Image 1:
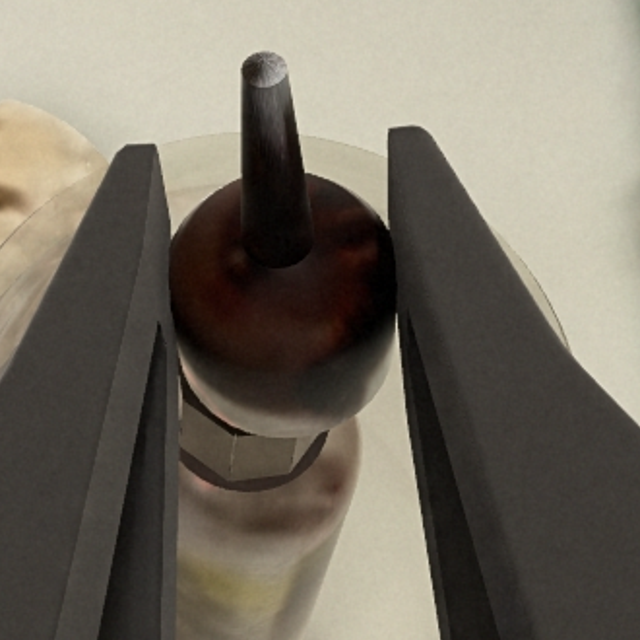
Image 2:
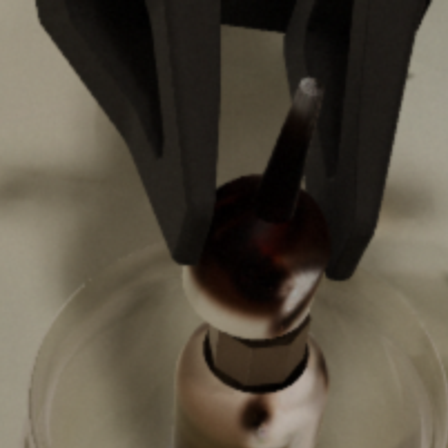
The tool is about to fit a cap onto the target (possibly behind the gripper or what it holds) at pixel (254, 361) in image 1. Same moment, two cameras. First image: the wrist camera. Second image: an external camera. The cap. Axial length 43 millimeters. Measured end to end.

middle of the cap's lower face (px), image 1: (286, 341)
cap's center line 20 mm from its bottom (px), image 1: (277, 230)
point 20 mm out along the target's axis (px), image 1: (269, 252)
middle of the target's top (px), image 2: (261, 309)
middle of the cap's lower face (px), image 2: (246, 290)
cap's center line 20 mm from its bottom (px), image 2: (274, 203)
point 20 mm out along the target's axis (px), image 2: (274, 225)
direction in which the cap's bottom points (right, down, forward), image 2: [-0.22, 0.54, 0.81]
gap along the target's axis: 4 mm
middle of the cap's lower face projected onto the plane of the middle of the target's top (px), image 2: (243, 308)
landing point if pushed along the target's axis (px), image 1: (283, 363)

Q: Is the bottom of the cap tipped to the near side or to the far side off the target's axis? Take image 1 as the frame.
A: far side

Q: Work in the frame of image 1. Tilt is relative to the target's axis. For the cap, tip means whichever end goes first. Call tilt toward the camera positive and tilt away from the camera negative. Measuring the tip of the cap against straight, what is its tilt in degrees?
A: -2°

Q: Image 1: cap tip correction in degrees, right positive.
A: -7

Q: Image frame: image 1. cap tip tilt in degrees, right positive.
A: 7

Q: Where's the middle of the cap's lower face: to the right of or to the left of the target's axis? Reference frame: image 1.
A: right

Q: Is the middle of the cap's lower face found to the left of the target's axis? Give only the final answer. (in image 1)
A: no

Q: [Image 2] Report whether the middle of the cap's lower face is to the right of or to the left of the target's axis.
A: left
